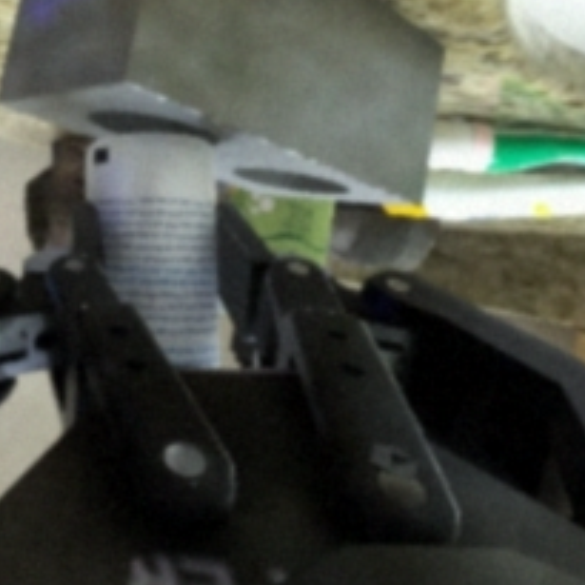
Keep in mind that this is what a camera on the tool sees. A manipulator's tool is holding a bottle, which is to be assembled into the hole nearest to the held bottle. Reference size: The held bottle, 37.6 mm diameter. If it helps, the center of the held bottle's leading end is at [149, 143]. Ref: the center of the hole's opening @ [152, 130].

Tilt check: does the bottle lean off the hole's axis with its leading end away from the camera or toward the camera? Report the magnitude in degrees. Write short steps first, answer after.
If it were straight, the bottle would be seen about 80° from end-on
It's seen about 79° from end-on
Its tail end leans 80 - 79 = 1° toward the camera, so its leading end points away from the camera
Answer: 1° away
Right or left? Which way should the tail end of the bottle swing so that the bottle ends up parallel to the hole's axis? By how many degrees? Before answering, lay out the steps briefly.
Leading end at [149, 143]
30 mm back along its center line: [149, 243]
If it were straight, that would be at [128, 241]
The difference has a component of 21.0 px right
At about 3.46 px/mm, that's 21.0 / 3.46 = 6.1 mm
Its tail end leans asin(6.1 / 30) = 12° that way, so its leading end points left
Answer: 12° left
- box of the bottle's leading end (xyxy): [90, 130, 210, 153]
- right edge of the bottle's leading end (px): [209, 142]
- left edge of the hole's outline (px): [87, 117]
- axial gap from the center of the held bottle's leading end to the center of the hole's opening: 4.6 mm
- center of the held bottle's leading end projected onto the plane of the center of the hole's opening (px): [152, 128]
